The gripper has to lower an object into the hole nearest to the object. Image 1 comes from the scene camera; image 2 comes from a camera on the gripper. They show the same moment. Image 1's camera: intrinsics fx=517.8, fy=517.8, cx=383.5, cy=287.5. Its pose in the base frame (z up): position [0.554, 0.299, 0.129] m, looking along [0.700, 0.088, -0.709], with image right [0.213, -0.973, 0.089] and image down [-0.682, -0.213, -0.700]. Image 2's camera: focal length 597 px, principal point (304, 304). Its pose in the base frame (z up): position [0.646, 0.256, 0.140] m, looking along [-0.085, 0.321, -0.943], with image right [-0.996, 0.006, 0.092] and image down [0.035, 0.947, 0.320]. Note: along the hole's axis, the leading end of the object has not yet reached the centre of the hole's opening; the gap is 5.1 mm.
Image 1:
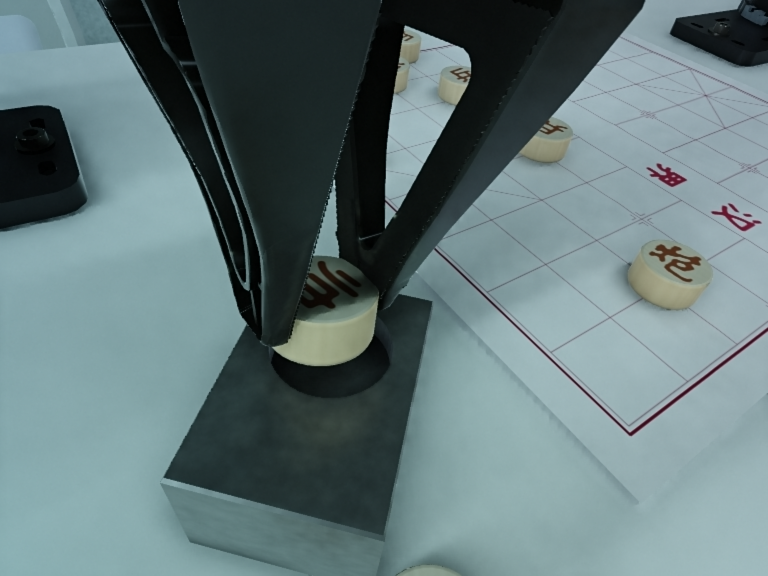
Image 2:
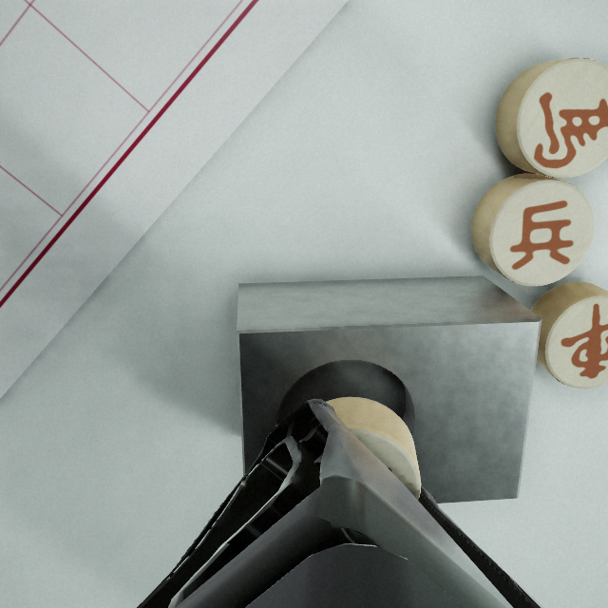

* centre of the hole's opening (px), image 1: (331, 344)
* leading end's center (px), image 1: (319, 329)
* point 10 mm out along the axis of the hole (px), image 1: (332, 316)
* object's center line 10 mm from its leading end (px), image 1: (321, 294)
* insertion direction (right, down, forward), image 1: [-0.09, 0.70, 0.71]
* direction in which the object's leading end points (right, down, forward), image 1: [-0.11, 0.80, 0.59]
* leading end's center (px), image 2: (351, 449)
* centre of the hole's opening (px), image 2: (346, 424)
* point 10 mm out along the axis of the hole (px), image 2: (354, 450)
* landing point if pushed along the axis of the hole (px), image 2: (347, 436)
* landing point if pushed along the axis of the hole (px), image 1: (319, 343)
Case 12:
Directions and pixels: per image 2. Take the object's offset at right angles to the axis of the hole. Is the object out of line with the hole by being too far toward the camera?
No
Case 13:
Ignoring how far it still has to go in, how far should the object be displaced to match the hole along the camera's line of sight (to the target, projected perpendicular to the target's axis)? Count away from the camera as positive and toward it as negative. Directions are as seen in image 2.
-2.9 mm
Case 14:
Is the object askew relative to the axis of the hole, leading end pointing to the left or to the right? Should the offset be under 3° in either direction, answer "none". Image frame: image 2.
right
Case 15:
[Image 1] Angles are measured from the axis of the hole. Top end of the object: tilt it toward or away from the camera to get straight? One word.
toward
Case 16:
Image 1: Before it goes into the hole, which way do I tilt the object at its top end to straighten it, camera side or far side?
Camera side
